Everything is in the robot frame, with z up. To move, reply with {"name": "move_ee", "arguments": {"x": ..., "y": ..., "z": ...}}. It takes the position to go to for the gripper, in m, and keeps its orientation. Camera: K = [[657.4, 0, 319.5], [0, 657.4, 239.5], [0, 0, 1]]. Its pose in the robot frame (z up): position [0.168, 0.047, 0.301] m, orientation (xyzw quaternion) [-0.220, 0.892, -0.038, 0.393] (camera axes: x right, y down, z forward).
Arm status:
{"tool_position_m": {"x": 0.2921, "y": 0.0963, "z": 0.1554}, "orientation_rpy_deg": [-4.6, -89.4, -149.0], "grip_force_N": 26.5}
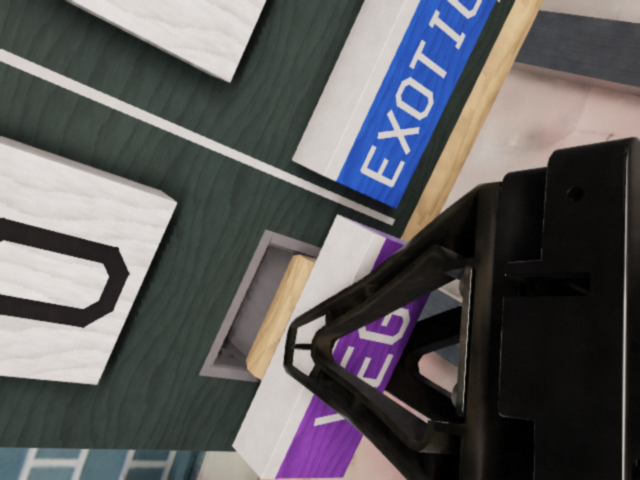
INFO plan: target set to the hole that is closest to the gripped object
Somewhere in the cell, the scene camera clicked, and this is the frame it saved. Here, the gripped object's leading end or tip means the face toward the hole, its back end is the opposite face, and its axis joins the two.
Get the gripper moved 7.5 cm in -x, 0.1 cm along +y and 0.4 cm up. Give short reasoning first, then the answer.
Now at {"x": 0.2921, "y": 0.0963, "z": 0.1554}
Move by {"x": -0.0750, "y": 0.0010, "z": 0.0040}
x: 0.2921 - 0.0750 = 0.2171
y: 0.0963 + 0.0010 = 0.0973
z: 0.1554 + 0.0040 = 0.1594
Answer: {"name": "move_ee", "arguments": {"x": 0.2171, "y": 0.0973, "z": 0.1594}}
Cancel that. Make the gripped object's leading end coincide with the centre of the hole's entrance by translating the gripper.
{"name": "move_ee", "arguments": {"x": 0.2942, "y": 0.0981, "z": 0.1621}}
